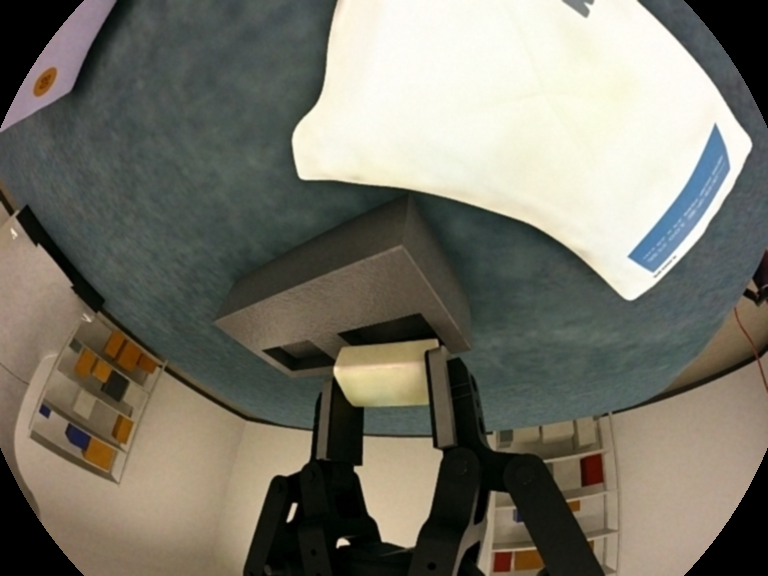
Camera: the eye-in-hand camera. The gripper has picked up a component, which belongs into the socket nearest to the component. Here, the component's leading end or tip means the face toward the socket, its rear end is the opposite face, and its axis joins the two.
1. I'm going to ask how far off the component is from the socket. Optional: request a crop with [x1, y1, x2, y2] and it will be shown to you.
[300, 250, 510, 460]
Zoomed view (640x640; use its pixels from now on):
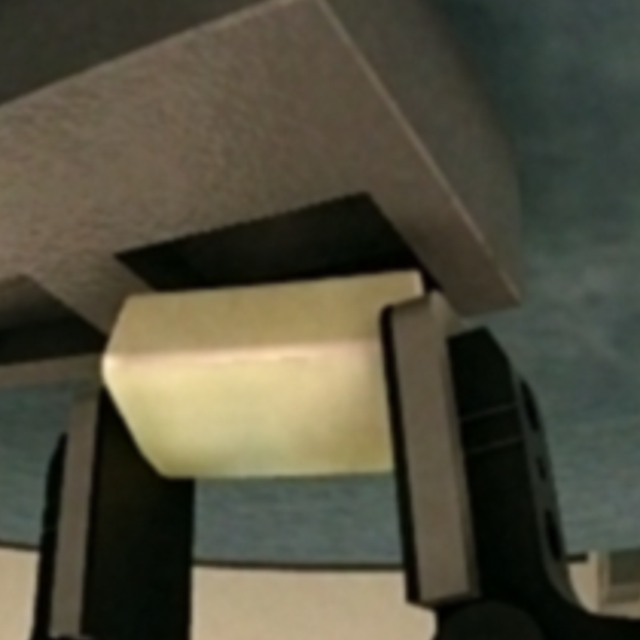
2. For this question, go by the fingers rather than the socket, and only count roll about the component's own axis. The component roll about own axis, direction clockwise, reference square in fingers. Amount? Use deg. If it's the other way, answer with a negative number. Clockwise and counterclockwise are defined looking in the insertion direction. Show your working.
Across its leading end, its midline runs from (156, 349) to (429, 328)
Square in the fingers, that would run from (170, 373) to (419, 301)
So it's rolled about 15° clockwise
So: +15
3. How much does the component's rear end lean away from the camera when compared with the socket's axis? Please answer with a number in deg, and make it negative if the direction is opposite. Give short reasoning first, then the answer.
If it were straight, the component would be seen about 63° from end-on
It's seen about 46° from end-on
Its rear end leans 63 - 46 = 17° toward the camera, so its leading end points away from the camera
So: -17
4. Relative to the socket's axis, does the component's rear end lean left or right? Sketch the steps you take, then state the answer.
Leading end at (287, 341)
10 mm back along its center line: (278, 392)
If it were straight, that would be at (279, 404)
The difference has a component of 3.0 px left
At about 7.33 px/mm, that's 3.0 / 7.33 = 0.4 mm
Its rear end leans asin(0.4 / 10) = 2° that way, so its leading end points right
So: Left
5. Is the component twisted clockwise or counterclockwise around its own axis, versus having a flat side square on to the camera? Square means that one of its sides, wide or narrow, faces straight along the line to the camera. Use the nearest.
Counterclockwise
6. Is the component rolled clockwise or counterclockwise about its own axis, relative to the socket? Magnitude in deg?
Clockwise, 15°
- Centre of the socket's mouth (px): (276, 275)
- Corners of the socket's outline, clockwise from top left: (110, 254), (366, 191), (445, 292), (210, 336)
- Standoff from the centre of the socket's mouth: 11.3 mm
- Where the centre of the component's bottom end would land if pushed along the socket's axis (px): (295, 275)
